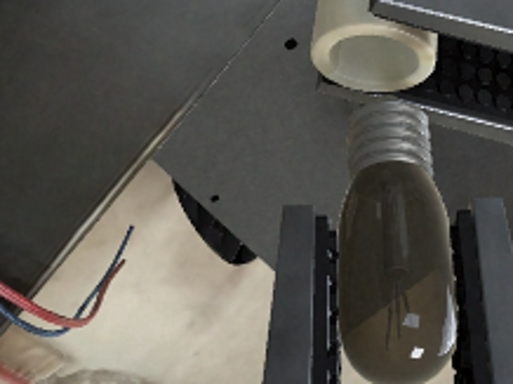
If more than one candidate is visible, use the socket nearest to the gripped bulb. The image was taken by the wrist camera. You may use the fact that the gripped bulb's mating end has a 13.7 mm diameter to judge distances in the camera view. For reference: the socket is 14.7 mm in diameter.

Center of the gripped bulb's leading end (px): [386, 100]
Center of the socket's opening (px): [372, 61]
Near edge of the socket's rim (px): [374, 36]
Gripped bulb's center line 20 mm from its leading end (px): [392, 206]
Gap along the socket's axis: 5 mm
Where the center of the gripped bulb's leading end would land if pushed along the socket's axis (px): [388, 77]
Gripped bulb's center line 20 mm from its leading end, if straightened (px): [377, 214]
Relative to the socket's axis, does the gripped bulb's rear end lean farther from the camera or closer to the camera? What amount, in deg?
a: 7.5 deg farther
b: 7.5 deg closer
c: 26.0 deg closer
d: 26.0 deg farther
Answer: b
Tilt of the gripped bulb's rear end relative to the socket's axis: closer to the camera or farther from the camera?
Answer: Closer
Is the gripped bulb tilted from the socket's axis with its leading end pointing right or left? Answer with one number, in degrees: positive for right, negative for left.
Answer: -6.2
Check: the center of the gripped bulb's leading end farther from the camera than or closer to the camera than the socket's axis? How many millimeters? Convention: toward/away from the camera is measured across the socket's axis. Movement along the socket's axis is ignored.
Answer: 5 mm farther
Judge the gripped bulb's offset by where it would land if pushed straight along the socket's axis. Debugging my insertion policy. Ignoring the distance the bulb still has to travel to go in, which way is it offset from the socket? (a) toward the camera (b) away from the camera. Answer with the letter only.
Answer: b
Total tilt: 9.7 deg
